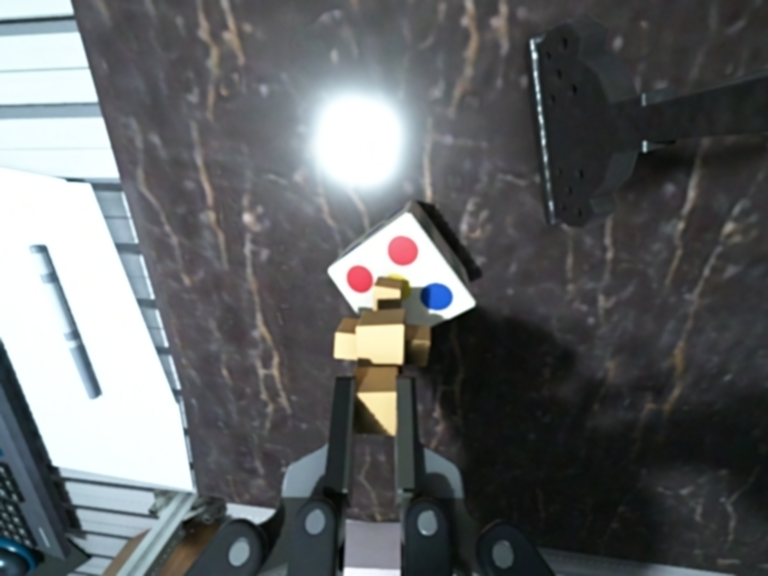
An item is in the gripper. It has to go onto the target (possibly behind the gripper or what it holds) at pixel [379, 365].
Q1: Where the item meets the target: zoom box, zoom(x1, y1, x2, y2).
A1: zoom(290, 300, 490, 500)
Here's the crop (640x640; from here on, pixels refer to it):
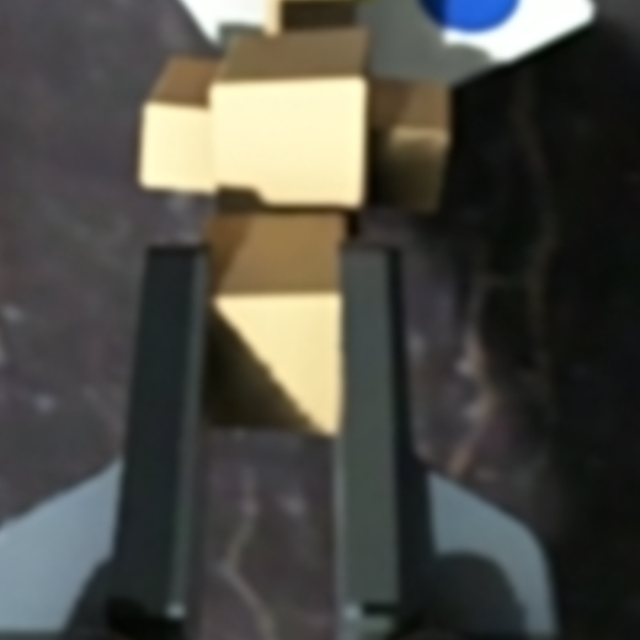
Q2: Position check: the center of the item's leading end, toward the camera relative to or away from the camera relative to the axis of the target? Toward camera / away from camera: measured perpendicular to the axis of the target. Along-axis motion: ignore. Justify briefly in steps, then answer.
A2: Leading end at (274, 279), target at (287, 209)
Gap along the axis ≈ 2.4 mm
Pushed straight on, it lands at (277, 267)
Its miss has a component of 58.5 px away from the camera
Scale that way ≈ 6.67 px/mm
Offset = 58.5 / 6.67 = 8.8 mm
Final answer: away
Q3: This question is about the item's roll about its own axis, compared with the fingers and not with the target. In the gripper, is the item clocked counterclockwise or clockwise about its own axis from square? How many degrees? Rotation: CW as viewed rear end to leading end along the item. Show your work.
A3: Across its leading end, its midline runs from (203, 281) to (345, 277)
Square in the fingers, that would run from (203, 278) to (345, 280)
So it's rolled about 3° counterclockwise
Final answer: counterclockwise, 3 deg
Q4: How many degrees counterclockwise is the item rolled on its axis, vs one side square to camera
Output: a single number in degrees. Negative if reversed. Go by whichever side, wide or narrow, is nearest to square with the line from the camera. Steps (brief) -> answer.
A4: Across its leading end, its midline runs from (203, 281) to (345, 277)
Square to the camera, that would run from (203, 276) to (345, 282)
So it's rolled about 5° counterclockwise
Final answer: +5
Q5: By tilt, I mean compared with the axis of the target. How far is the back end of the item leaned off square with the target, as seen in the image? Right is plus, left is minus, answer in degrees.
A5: 7°
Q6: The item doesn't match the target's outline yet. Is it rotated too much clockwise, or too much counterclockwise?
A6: It's rotated too much counterclockwise.
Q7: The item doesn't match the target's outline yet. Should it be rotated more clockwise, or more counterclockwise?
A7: It should be rotated more clockwise.
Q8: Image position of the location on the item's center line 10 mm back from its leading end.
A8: (271, 339)
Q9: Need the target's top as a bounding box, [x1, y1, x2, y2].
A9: [210, 80, 364, 329]
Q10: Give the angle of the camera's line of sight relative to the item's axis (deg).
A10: 41 deg
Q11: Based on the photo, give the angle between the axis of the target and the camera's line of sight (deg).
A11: 35 deg
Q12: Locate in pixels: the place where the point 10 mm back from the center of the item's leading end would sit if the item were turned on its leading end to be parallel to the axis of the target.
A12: (261, 335)
